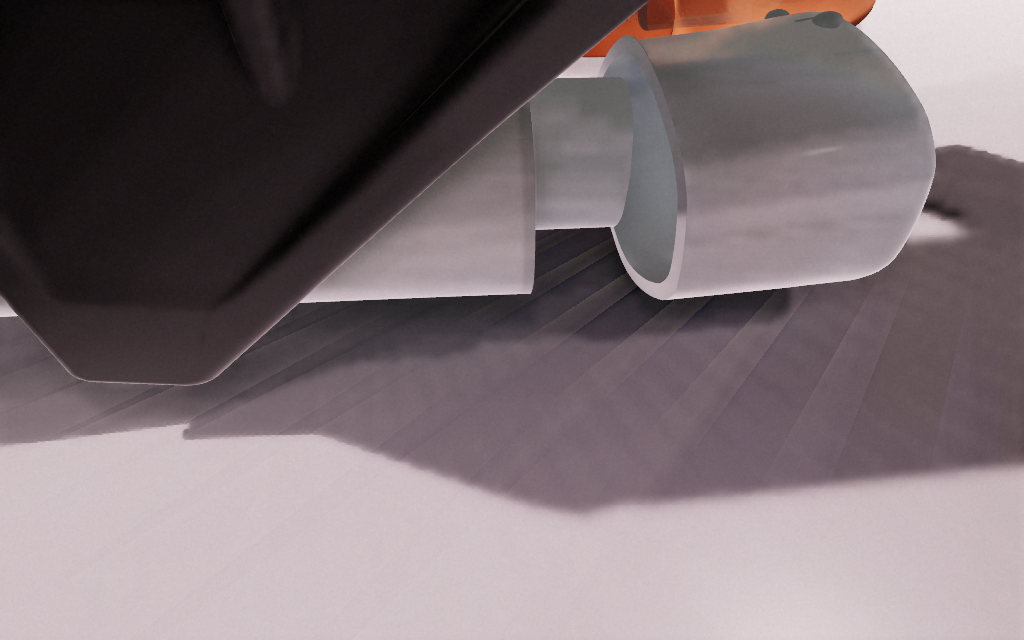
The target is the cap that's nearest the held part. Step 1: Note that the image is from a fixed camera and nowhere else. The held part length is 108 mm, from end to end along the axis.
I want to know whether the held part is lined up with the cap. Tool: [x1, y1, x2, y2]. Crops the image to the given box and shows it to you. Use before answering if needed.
[330, 0, 790, 460]
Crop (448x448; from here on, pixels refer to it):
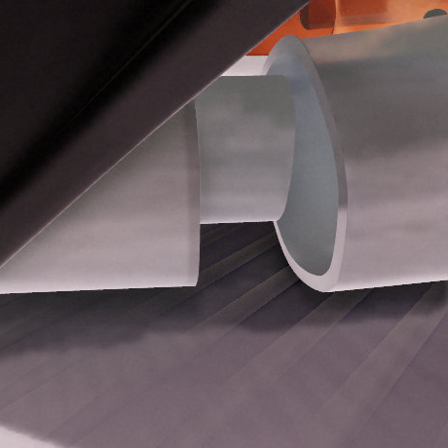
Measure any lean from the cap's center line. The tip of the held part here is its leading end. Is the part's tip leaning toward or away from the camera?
It's leaning away from the camera.
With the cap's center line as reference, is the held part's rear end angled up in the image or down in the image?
up
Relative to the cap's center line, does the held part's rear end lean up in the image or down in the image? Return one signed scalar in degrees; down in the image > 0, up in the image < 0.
-5
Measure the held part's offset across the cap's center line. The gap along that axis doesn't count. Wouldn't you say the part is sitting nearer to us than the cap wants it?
Yes
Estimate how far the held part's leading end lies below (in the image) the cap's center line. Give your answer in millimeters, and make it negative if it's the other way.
-2
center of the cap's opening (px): (289, 163)
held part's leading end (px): (275, 151)
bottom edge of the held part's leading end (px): (273, 220)
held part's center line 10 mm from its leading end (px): (201, 154)
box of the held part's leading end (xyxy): [259, 75, 298, 220]
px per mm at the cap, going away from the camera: 1.8
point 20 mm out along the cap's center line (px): (146, 181)
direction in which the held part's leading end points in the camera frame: [1.00, -0.05, 0.05]
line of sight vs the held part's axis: 74°
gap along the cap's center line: 2 mm
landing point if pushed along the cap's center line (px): (292, 149)
